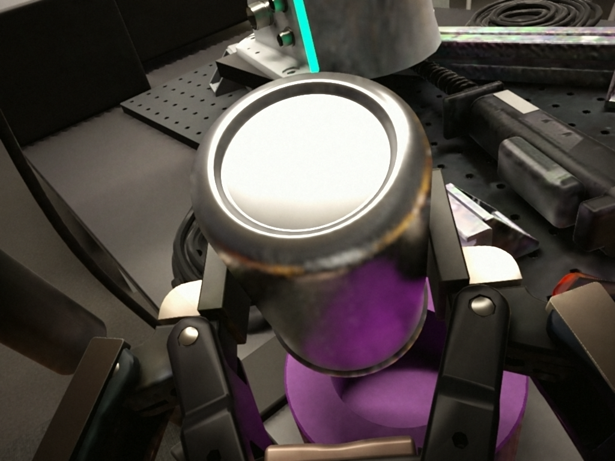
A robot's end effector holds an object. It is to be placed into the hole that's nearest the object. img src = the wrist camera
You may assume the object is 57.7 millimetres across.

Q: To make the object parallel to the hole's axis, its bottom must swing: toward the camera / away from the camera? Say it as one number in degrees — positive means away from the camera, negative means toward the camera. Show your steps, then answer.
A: If it were straight, the object would be seen about 43° from end-on
It's seen about 22° from end-on
Its upper end leans 43 - 22 = 21° toward the camera, so its bottom points away from the camera
=> -21

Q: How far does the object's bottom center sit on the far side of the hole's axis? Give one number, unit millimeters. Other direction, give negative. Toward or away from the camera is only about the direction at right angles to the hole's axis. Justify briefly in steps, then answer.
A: Bottom at (345, 295), hole at (399, 359)
Gap along the axis ≈ 41.6 mm
Pushed straight in, it lands at (359, 362)
Its miss has a component of 1.8 px away from the camera
Scale that way ≈ 2.07 px/mm
Offset = 1.8 / 2.07 = 0.9 mm
=> 0.9

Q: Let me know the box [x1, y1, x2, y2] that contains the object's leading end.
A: [268, 225, 428, 377]

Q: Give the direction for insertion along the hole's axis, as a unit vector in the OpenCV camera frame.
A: [0.19, 0.76, 0.62]

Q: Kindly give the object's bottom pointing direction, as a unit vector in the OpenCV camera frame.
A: [0.18, 0.47, 0.86]

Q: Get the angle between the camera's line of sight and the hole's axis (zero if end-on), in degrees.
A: 35

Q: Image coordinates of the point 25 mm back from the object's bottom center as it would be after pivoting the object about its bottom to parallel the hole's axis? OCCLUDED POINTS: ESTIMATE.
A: (335, 244)

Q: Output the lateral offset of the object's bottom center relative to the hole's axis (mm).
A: 16.4
